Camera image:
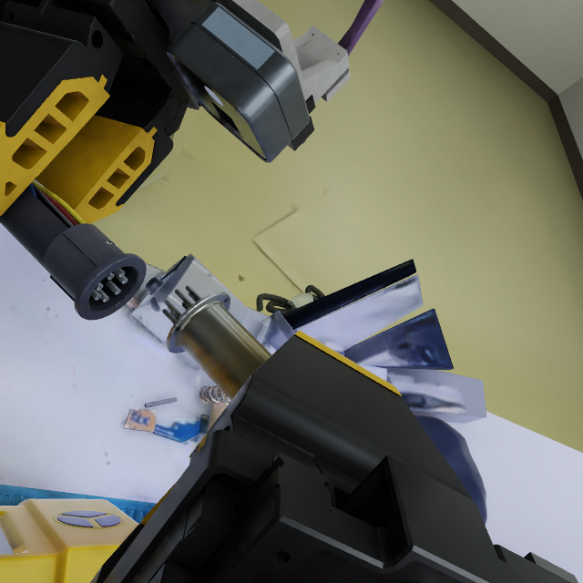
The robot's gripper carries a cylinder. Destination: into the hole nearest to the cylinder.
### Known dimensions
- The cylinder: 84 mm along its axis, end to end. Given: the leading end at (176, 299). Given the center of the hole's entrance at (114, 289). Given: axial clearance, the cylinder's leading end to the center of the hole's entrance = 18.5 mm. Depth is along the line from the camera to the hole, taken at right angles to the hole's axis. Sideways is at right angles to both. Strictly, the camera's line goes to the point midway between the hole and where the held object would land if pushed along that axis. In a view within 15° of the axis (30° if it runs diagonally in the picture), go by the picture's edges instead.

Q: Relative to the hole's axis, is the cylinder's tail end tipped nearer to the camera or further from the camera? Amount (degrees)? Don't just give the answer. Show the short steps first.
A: If it were straight, the cylinder would be seen about 67° from end-on
It's seen about 63° from end-on
Its tail end leans 67 - 63 = 4° nearer to the camera, so its leading end points further from the camera
Final answer: 4° nearer
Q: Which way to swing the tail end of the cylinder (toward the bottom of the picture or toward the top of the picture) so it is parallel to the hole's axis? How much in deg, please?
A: 3° up
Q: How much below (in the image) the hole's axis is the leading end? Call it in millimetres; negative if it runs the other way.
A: -13.1
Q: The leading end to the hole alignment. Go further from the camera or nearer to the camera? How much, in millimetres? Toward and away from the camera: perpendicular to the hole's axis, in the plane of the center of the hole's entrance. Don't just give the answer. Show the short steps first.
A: Leading end at (176, 299), hole at (114, 289)
Gap along the axis ≈ 18.5 mm
Pushed straight in, it lands at (143, 267)
Its miss has a component of 4.1 px further from the camera
Scale that way ≈ 1.3 px/mm
Offset = 4.1 / 1.3 = 3.2 mm
Final answer: 3.2 mm nearer
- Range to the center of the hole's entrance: 19.9 cm
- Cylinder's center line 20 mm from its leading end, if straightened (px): (214, 334)
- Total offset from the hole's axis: 13.5 mm
